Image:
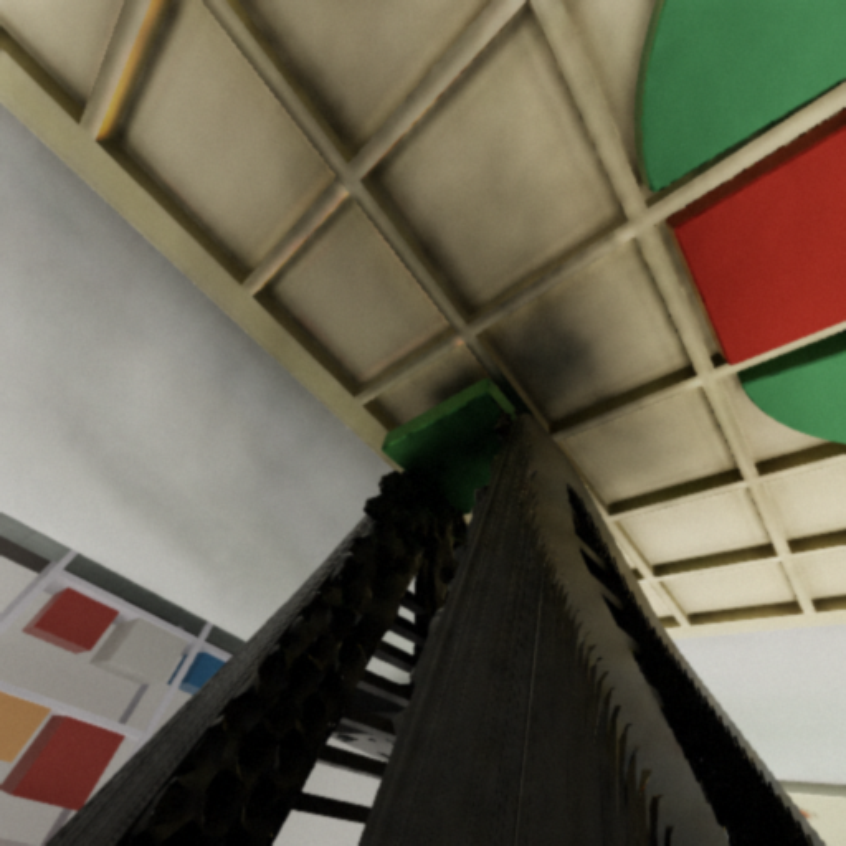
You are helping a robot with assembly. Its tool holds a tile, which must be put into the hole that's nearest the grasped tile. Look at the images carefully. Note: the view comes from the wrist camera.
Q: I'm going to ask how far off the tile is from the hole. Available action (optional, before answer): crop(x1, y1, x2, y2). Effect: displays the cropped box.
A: crop(340, 230, 700, 590)
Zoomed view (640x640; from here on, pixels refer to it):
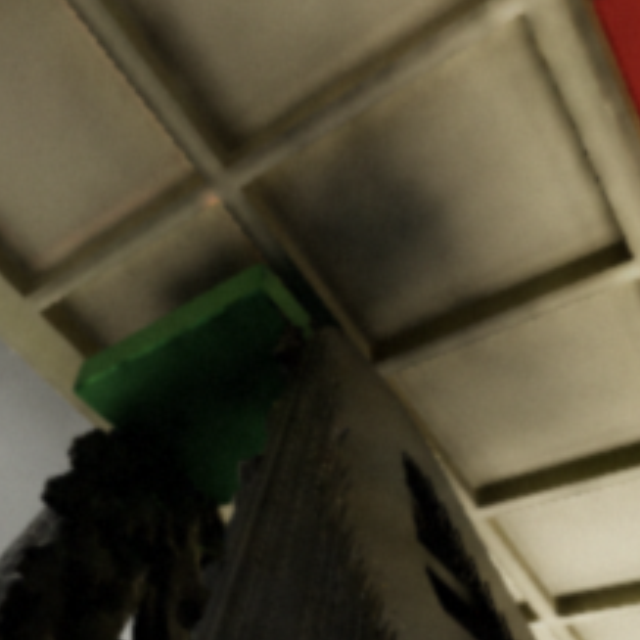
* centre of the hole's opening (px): (192, 342)
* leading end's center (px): (233, 388)
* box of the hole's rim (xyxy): [35, 199, 355, 446]
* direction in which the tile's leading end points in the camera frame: [0.16, -0.66, 0.73]
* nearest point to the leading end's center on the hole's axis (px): (187, 369)
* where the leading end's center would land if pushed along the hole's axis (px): (237, 360)
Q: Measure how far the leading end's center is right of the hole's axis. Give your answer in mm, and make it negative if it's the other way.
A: 5.6
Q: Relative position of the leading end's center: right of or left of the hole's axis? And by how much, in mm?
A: right, 5.6 mm
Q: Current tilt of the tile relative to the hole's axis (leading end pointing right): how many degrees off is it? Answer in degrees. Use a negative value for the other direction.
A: -1
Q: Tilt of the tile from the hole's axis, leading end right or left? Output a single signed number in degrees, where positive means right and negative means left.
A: -1
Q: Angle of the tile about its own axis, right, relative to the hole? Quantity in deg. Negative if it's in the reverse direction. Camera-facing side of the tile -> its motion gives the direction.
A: -1
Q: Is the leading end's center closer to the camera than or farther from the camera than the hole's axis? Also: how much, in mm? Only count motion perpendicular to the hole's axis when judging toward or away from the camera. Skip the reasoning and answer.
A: farther, 1.6 mm
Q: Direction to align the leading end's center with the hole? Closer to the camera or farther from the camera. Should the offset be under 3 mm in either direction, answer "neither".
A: neither
